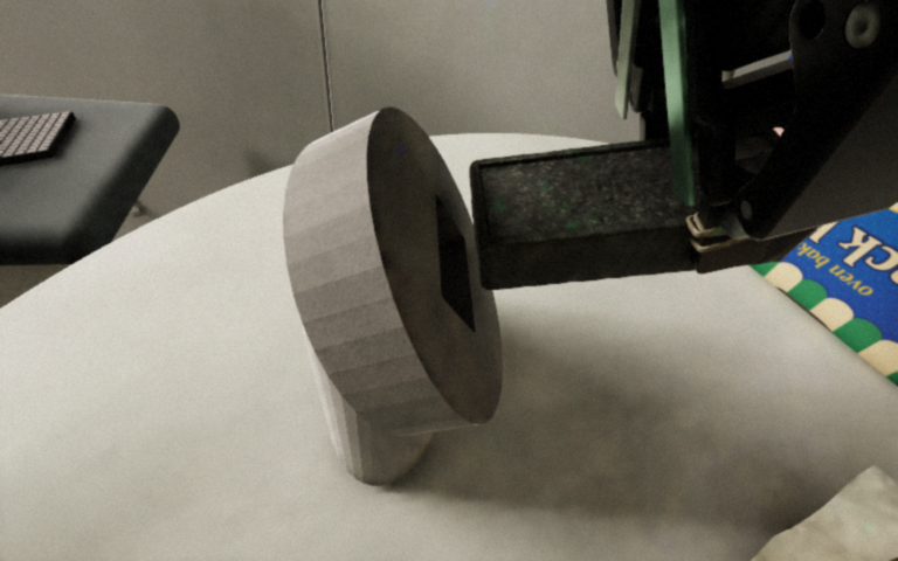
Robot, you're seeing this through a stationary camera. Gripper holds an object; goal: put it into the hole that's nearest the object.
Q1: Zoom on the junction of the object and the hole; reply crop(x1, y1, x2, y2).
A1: crop(350, 60, 760, 470)
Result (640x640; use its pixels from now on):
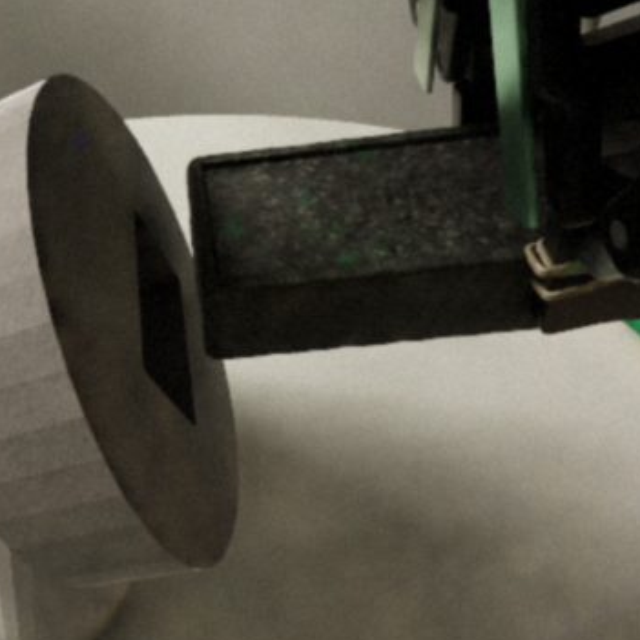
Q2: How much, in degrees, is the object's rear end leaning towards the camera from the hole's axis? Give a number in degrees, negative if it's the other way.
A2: -13.2
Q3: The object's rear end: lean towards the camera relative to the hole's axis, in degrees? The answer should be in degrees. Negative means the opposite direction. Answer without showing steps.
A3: -13.2
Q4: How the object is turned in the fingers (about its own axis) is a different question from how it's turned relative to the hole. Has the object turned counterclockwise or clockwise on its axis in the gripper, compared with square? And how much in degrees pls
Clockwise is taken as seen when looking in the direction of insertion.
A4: 8.0° counterclockwise
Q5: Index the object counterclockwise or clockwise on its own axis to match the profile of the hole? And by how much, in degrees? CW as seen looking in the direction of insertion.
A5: 0.3° clockwise
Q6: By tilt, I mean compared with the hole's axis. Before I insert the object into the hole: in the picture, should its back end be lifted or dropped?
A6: Lifted
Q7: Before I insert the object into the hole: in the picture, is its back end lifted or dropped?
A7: Dropped
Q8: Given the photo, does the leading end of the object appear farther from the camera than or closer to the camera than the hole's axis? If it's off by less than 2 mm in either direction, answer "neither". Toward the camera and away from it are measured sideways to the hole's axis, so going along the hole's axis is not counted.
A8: Farther
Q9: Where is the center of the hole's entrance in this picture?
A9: (164, 316)
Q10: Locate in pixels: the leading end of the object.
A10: (193, 259)
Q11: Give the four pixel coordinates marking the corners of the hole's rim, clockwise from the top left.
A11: (133, 205), (179, 279), (196, 429), (143, 370)
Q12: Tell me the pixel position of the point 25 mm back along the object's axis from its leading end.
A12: (285, 250)
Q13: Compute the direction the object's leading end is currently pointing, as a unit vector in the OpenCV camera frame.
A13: [-0.99, 0.10, 0.06]
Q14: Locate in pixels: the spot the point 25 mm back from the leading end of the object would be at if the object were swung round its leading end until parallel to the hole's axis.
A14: (282, 230)
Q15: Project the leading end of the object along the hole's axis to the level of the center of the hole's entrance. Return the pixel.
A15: (163, 270)
